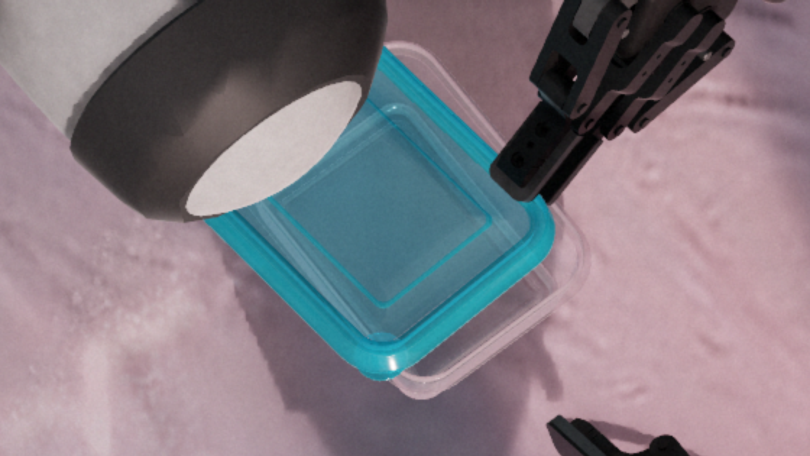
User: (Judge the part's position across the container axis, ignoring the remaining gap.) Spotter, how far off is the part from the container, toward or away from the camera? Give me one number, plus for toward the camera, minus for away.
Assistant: +6 mm
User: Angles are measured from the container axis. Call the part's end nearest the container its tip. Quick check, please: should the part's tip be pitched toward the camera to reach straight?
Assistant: No
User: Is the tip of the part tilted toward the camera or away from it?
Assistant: toward
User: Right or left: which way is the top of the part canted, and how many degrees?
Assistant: Left, 2 degrees
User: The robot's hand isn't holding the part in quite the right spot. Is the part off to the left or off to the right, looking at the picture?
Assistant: It's off to the left.
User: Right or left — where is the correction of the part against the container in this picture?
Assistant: Right
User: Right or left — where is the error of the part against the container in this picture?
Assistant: Left
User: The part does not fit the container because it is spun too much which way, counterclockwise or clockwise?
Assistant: counterclockwise
